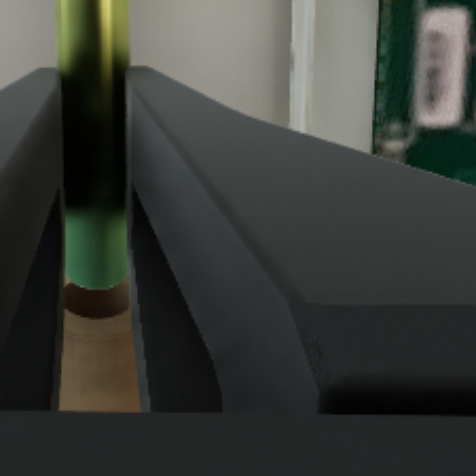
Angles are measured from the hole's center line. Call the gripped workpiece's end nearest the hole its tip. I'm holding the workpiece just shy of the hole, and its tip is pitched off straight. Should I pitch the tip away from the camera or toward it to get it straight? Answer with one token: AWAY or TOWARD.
TOWARD
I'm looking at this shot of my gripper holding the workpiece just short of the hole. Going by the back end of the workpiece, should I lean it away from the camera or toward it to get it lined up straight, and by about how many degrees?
Away from the camera, 5°
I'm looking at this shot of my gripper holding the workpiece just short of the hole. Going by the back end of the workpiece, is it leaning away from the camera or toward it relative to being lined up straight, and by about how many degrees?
Toward the camera, 5°
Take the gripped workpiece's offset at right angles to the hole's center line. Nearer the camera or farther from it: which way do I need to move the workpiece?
Farther from it.
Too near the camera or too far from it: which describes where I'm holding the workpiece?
Too near the camera.
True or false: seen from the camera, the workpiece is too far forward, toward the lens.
True
